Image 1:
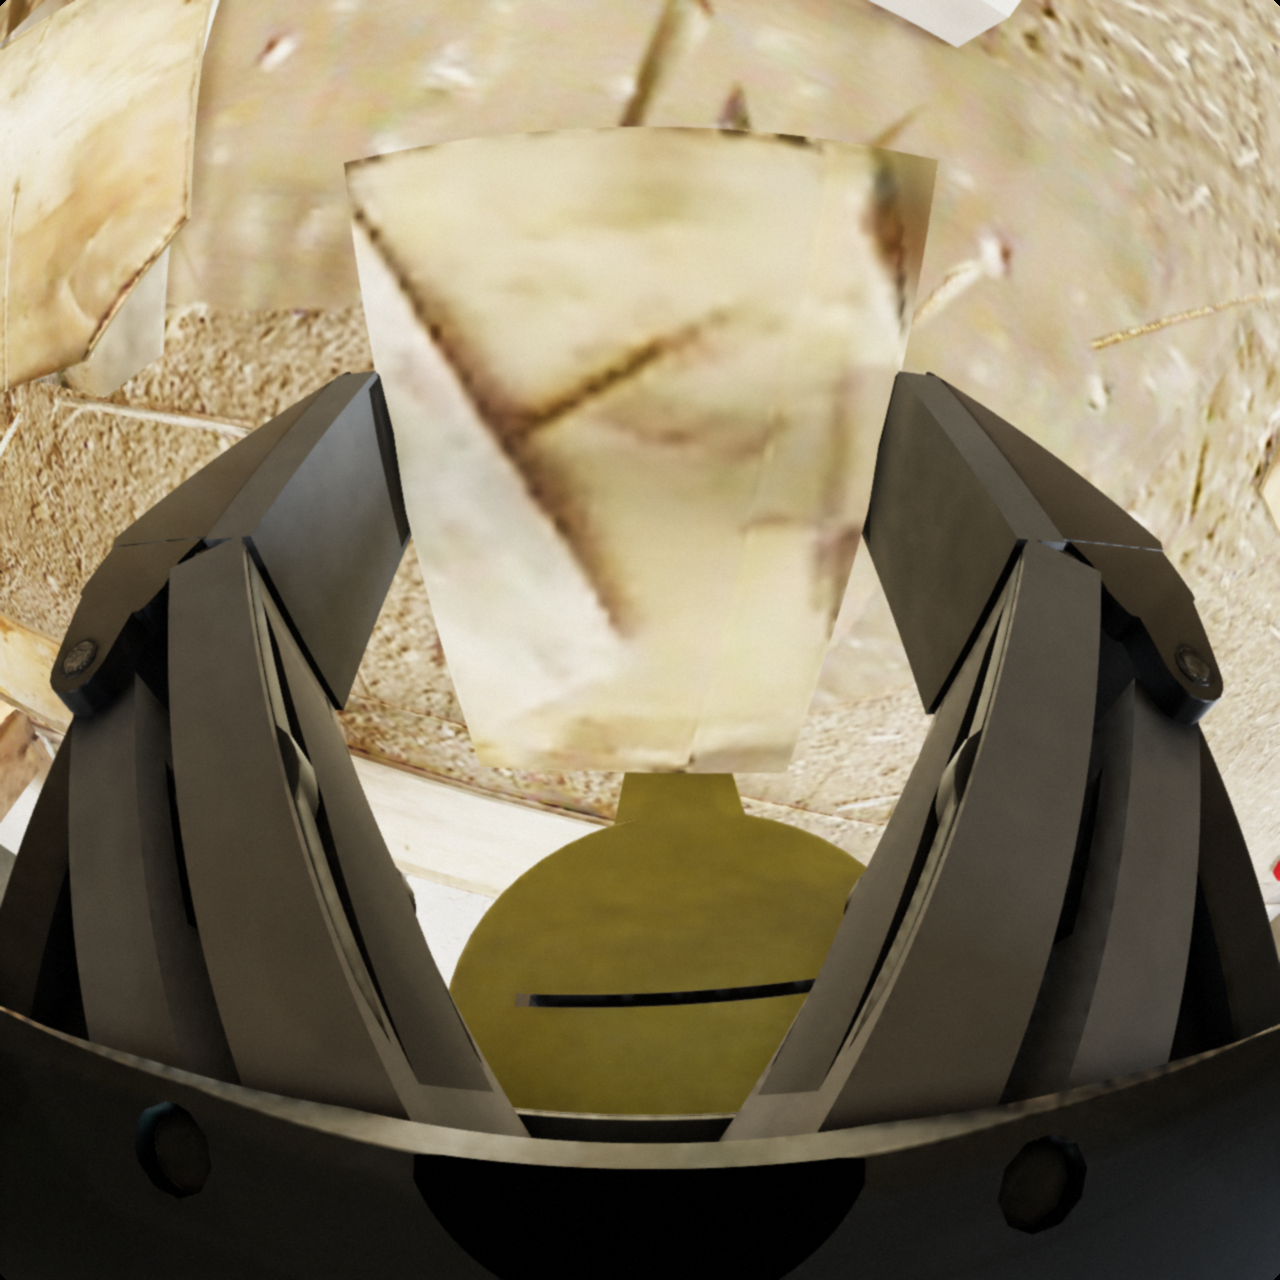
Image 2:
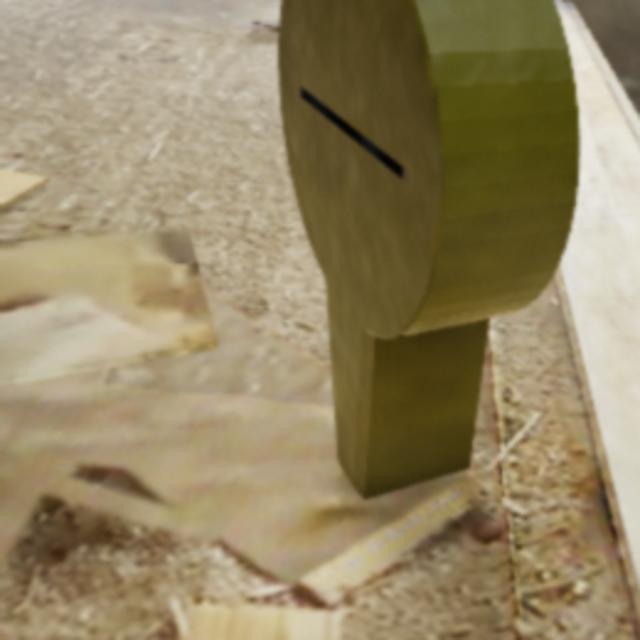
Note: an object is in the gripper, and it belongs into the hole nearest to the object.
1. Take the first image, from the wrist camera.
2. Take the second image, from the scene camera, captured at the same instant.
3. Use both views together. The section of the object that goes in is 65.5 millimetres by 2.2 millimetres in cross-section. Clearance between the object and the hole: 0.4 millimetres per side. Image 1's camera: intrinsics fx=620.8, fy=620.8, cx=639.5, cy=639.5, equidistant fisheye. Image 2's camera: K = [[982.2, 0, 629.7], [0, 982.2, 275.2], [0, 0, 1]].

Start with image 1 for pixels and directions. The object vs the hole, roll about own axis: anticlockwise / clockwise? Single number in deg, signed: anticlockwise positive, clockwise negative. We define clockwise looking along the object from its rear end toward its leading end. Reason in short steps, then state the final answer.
Across its leading end, its midline runs from (482, 765) to (785, 769)
Matched to the hole, that would run from (482, 763) to (785, 770)
So it's rolled about 1° anticlockwise
So: +1
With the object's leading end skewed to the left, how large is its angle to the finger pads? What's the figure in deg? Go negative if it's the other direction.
+1
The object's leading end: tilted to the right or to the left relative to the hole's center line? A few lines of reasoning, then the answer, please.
Leading end at (633, 769)
50 mm back along its center line: (637, 532)
If it were straight, that would be at (590, 534)
The difference has a component of 46.7 px to the right
At about 6.68 px/mm, that's 46.7 / 6.68 = 7.0 mm
Its rear end leans asin(7.0 / 50) = 8° that way, so its leading end points to the left
So: left
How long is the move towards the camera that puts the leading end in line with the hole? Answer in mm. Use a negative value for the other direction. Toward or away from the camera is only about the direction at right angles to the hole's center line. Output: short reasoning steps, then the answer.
Image 1: leading end at (633, 769), hole at (685, 997)
Image 2: leading end at (204, 283), hole at (346, 128)
Let g be the gap along the axis, d the offset away from image 1's camera, and s the offset to the right in image 1
s ≈ -1.8 mm
In image 1 it looks 45.0 mm out along the axis: 0.39 g + 0.92 d + 0.02 s = 45.0
In image 2 it looks 36.1 mm out along the axis: 0.94 g + 0.06 d + 0.33 s = 36.1
Solving: g = 36.9 mm, d = 33.3 mm
So: +33.3
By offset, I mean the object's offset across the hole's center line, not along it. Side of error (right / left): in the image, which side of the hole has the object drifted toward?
Left
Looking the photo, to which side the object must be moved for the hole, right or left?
Right
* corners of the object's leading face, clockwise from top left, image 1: (483, 761), (784, 765), (786, 773), (481, 769)
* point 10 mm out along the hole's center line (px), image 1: (682, 978)
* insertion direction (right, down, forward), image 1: [0.12, 0.82, 0.55]
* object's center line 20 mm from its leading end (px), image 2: (107, 293)
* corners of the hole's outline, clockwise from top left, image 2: (300, 86), (402, 166), (402, 179), (300, 96)
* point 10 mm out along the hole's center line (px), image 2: (306, 131)
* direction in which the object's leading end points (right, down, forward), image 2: [0.88, -0.10, 0.46]
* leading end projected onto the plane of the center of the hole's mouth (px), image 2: (357, 259)
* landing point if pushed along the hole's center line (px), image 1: (654, 874)
